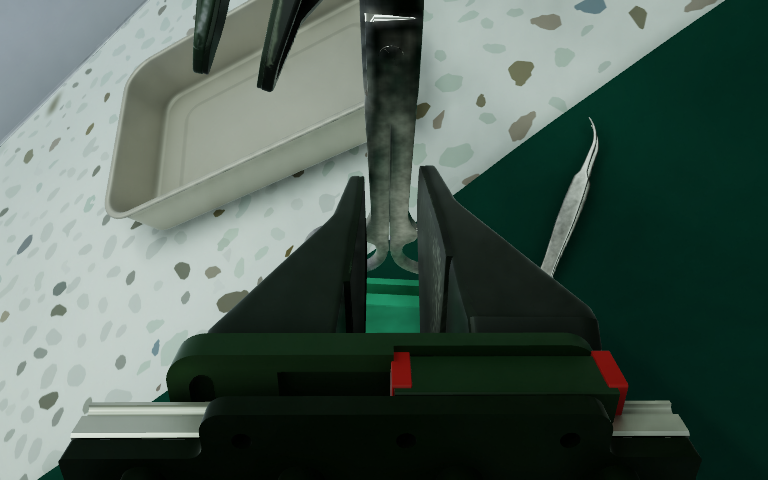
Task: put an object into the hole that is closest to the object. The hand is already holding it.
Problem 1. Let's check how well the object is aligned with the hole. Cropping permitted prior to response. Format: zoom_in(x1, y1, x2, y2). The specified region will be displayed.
zoom_in(110, 0, 580, 470)
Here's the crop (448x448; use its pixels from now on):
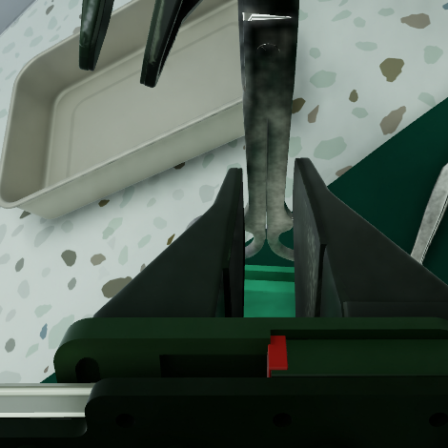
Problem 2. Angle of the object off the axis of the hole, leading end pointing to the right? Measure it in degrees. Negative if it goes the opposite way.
2
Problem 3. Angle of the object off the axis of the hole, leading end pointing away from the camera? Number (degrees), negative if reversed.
11
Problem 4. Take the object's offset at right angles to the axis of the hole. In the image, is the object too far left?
Yes
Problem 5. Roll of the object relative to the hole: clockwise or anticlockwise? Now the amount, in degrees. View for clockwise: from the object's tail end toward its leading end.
Anticlockwise, 1°
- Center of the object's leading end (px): [266, 259]
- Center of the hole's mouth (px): [271, 276]
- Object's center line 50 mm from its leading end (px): [266, 170]
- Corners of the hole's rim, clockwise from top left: [197, 267], [344, 275], [345, 284], [196, 277]
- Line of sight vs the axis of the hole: 39°
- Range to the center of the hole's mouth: 20.8 cm
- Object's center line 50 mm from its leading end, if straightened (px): [277, 147]
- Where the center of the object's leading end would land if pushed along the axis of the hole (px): [264, 279]
